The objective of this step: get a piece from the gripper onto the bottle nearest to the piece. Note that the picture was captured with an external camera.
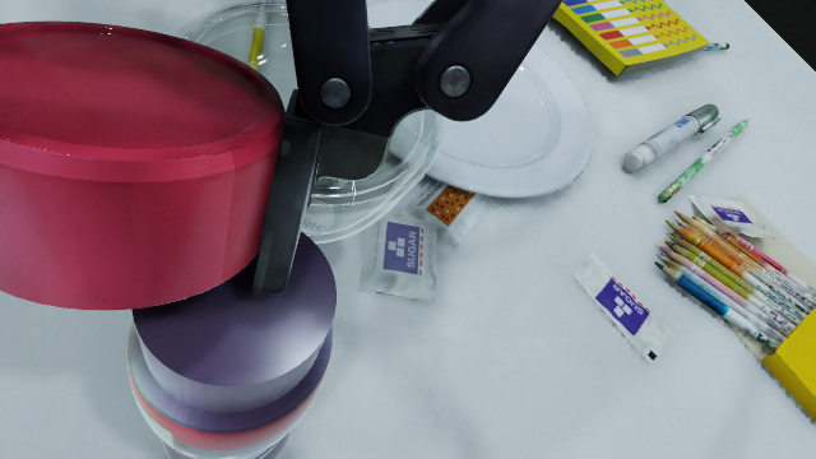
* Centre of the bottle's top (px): x=240, y=289
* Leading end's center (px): x=128, y=213
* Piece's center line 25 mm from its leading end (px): x=126, y=91
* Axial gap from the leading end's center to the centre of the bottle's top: 14.2 mm
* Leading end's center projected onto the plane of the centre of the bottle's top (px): x=137, y=251
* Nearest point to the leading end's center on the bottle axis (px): x=243, y=256
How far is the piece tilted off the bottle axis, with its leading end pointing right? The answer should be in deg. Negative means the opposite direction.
-6
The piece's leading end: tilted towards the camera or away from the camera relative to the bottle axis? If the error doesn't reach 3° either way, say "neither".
Towards
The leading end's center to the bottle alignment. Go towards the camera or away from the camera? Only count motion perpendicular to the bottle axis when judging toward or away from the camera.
Towards
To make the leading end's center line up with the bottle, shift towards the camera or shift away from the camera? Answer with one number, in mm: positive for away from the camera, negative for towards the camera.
-11.6
